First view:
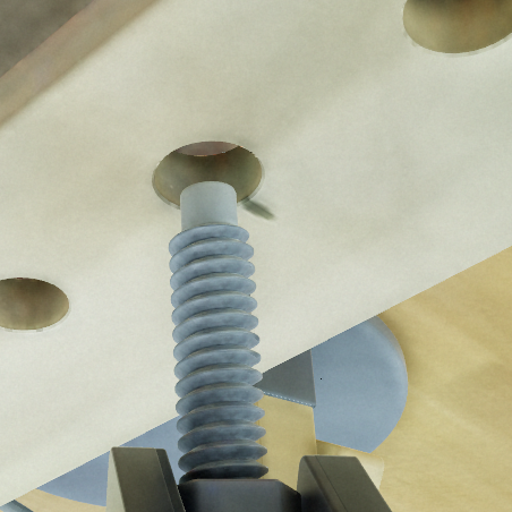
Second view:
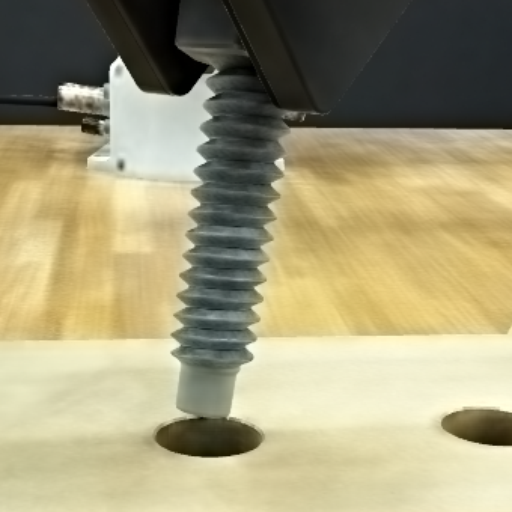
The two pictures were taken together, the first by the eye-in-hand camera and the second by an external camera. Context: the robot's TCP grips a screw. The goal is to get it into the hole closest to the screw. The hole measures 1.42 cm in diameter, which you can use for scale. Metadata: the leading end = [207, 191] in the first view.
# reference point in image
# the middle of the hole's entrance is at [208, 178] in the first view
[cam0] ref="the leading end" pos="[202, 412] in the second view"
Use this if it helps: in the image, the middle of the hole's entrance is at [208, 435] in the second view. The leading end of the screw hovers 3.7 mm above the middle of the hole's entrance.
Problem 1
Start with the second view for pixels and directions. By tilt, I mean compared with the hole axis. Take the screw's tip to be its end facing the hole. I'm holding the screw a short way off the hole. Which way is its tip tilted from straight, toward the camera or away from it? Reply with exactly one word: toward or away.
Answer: toward
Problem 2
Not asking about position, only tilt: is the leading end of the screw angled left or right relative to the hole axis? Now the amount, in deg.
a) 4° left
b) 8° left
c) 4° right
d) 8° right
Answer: b
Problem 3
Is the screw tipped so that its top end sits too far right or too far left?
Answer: right
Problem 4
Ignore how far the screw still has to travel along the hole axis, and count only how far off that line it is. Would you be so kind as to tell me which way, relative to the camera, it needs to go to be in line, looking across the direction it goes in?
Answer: Away from the camera
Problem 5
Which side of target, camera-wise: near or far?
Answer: Near.
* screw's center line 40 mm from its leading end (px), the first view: [224, 487]
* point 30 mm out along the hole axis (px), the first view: [219, 366]
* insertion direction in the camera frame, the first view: [0.03, -0.84, 0.54]
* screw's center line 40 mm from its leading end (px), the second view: [253, 73]
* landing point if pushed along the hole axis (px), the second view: [202, 439]
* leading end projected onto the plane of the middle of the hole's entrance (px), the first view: [206, 169]
